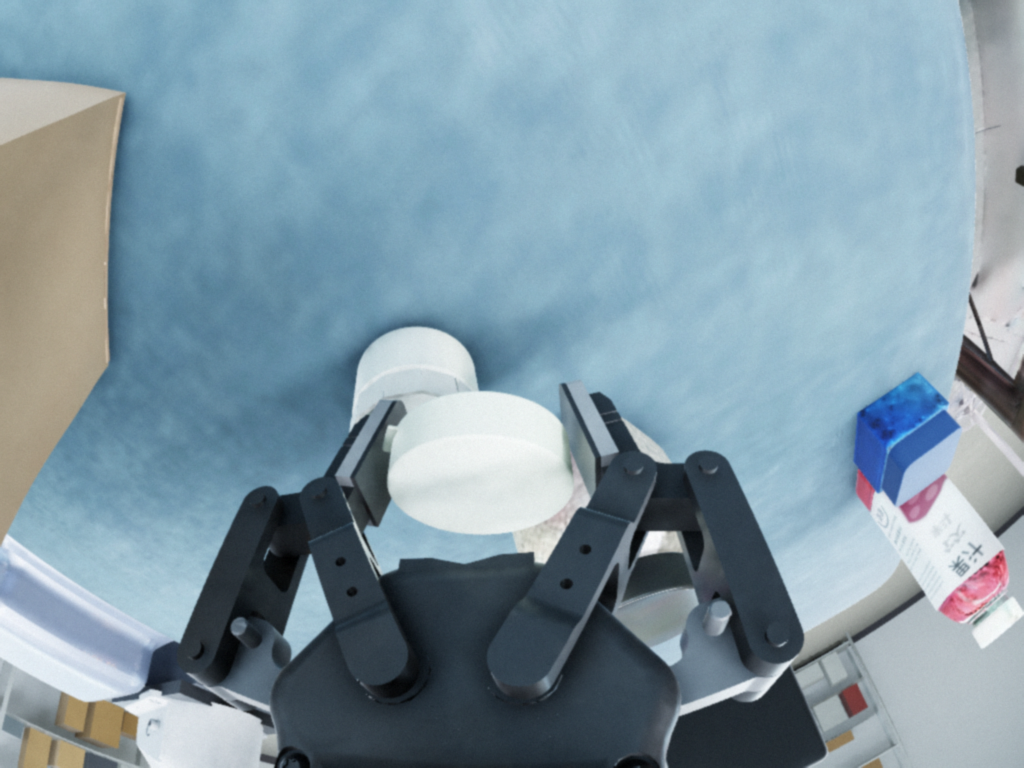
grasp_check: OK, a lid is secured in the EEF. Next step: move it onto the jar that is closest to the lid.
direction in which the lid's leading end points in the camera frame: [-0.03, -0.72, 0.69]
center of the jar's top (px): x=418, y=446
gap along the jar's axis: 25.9 mm
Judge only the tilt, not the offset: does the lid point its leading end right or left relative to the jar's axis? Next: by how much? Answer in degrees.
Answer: 8° right
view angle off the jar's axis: 44°
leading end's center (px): x=480, y=449
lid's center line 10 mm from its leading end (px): x=480, y=476
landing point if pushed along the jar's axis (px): x=471, y=396
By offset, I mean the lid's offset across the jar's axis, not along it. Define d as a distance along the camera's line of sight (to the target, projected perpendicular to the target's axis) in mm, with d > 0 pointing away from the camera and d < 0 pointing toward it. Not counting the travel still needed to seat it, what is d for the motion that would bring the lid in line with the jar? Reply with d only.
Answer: 21.3
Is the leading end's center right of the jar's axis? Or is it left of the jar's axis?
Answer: right
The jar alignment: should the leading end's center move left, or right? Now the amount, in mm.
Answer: 20.7 mm left
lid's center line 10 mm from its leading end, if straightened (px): x=485, y=473
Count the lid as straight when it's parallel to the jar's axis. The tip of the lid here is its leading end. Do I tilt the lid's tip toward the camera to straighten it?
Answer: No.
